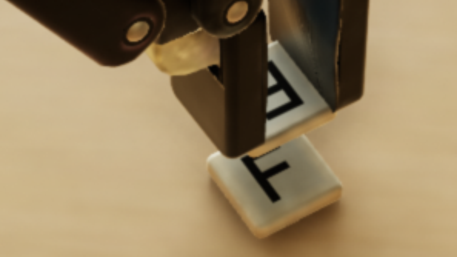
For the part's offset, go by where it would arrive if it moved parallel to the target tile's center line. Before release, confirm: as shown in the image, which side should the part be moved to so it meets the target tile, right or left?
Right
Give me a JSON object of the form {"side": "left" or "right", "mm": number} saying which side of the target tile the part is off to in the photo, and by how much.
{"side": "left", "mm": 2.3}
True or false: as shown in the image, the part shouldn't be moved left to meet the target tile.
True
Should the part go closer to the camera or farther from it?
Closer
